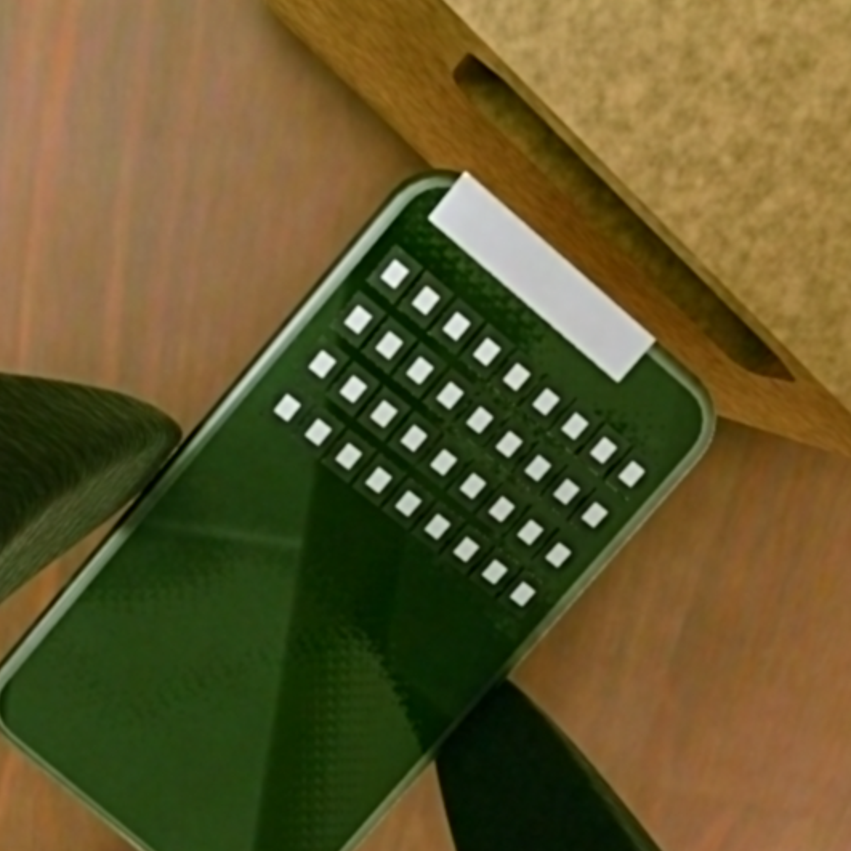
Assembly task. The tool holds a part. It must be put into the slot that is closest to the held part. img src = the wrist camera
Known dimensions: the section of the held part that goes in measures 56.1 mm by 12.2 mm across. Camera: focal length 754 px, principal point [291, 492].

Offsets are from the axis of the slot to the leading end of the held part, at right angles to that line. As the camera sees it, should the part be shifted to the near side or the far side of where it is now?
the near side
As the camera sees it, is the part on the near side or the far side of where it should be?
the far side
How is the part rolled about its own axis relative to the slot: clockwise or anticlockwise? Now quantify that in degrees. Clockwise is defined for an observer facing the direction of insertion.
1° anticlockwise
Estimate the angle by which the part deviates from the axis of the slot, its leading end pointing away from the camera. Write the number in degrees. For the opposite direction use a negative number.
3
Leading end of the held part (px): [578, 279]
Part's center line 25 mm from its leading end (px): [459, 425]
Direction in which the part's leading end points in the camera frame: [0.61, -0.78, -0.16]
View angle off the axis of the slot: 74°
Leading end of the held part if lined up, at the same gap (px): [582, 271]
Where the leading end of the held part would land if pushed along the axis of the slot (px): [617, 237]
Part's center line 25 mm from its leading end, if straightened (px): [449, 417]
